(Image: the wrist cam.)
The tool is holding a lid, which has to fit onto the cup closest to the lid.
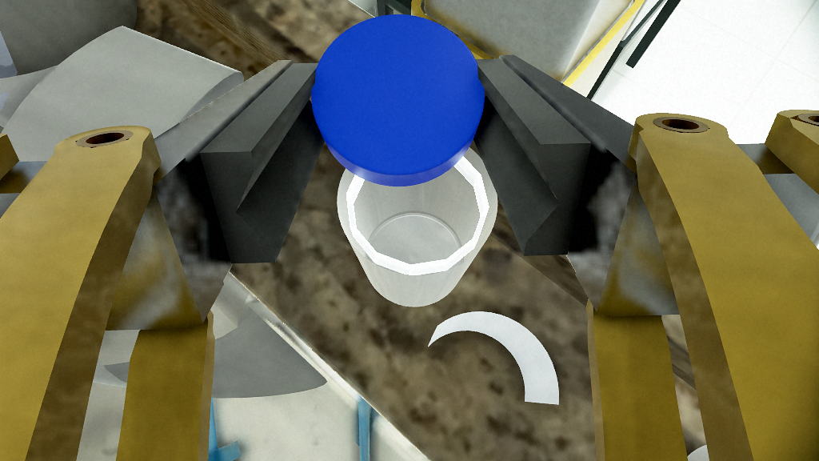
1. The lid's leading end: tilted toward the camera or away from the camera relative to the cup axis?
Away
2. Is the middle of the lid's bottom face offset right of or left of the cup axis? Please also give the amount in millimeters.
Left, 5 mm
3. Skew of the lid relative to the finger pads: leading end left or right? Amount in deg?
0.0°
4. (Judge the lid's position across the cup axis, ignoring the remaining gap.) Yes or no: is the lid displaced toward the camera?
No
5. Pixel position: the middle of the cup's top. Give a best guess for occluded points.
[417, 200]
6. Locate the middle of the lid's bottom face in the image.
[398, 109]
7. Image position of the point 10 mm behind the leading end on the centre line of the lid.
[397, 91]
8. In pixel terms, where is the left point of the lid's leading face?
[318, 108]
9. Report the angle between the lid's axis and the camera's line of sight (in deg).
26.1°
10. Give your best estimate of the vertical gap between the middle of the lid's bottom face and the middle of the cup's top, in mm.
6 mm
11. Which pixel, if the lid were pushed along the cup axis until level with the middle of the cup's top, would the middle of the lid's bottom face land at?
[399, 122]
